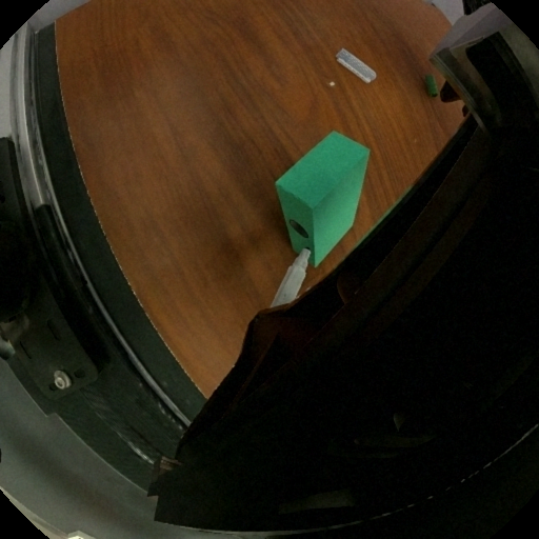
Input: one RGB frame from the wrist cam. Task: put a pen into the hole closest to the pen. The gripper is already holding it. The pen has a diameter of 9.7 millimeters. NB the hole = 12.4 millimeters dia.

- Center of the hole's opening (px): (298, 228)
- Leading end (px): (308, 247)
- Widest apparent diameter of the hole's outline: 23 px
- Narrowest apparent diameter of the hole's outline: 7 px
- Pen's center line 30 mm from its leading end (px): (286, 294)
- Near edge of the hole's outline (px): (300, 226)
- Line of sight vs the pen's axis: 64°
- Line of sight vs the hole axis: 73°
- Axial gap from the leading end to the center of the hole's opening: 2.4 mm
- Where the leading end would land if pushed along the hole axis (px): (310, 244)
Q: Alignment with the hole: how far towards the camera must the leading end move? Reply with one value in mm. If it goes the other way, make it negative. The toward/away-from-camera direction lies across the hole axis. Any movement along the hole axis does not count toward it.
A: 6.0
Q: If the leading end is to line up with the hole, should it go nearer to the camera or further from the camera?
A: Nearer
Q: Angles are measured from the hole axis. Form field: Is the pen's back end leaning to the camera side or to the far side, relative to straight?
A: The back end leans 12° to the camera side.
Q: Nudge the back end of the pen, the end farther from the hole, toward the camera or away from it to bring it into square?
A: Away from it
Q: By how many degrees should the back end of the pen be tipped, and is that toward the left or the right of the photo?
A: 16°, toward the left.
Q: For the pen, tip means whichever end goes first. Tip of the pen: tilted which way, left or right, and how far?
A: 16° to the left
